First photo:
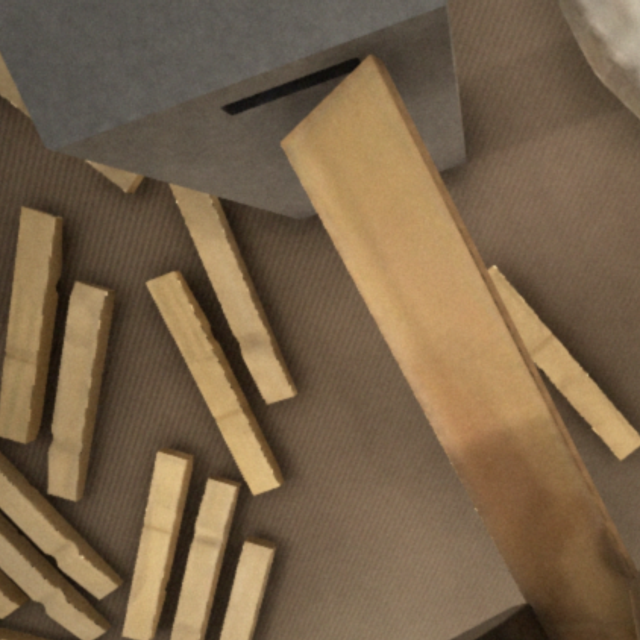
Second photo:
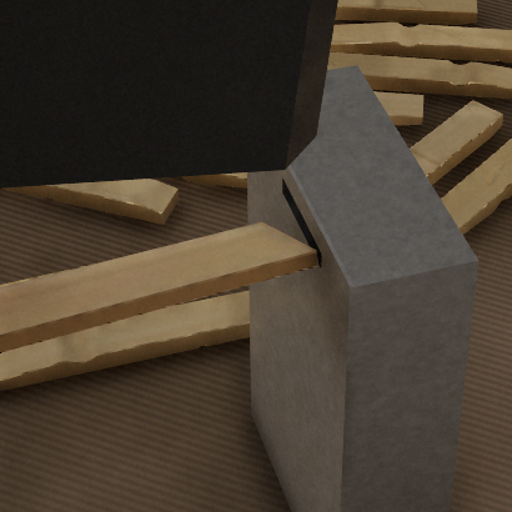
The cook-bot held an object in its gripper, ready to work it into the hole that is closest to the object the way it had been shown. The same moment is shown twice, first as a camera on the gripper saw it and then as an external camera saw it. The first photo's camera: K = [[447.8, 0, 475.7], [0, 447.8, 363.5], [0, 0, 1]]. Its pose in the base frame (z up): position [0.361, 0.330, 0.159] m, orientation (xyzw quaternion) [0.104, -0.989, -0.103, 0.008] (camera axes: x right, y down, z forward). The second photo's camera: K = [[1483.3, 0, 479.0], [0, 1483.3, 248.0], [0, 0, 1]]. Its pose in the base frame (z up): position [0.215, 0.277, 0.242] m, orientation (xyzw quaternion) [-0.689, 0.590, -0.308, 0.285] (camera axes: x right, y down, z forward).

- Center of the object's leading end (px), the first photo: [328, 103]
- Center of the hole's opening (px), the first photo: [292, 87]
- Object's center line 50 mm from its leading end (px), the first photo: [493, 423]
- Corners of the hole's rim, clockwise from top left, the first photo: [218, 107], [357, 56], [363, 67], [231, 115]
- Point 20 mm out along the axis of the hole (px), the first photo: [345, 234]
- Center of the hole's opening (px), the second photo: [301, 222]
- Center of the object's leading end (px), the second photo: [289, 243]
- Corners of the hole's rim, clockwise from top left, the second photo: [282, 177], [321, 254], [321, 269], [282, 192]
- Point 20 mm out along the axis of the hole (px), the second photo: [174, 247]
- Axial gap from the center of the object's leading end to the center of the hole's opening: 3 mm
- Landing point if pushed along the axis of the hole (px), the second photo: [308, 239]
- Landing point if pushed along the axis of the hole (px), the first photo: [319, 79]
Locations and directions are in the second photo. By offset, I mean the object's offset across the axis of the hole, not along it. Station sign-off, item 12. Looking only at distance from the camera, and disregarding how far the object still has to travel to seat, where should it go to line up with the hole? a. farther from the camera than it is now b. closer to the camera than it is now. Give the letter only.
a
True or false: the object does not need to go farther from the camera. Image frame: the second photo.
False
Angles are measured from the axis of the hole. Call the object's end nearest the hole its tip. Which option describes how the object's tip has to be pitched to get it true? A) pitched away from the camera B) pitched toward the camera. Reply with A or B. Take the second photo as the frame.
B
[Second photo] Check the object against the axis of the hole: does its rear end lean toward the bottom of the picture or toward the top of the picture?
Down
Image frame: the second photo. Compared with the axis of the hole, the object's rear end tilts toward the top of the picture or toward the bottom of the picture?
Down
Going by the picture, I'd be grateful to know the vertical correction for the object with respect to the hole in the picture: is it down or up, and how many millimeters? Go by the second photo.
Up, 3 mm
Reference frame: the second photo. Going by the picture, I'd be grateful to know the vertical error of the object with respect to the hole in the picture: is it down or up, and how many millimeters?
Down, 3 mm
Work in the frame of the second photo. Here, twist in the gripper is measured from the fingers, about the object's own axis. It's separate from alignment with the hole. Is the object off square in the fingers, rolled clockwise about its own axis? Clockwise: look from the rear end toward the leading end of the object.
No
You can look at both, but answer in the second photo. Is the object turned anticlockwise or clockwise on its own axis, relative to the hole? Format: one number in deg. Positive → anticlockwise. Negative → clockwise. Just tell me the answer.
+22.7
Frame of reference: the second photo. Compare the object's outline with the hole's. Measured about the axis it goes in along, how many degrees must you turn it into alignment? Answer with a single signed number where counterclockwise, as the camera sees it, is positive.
-22.7 degrees
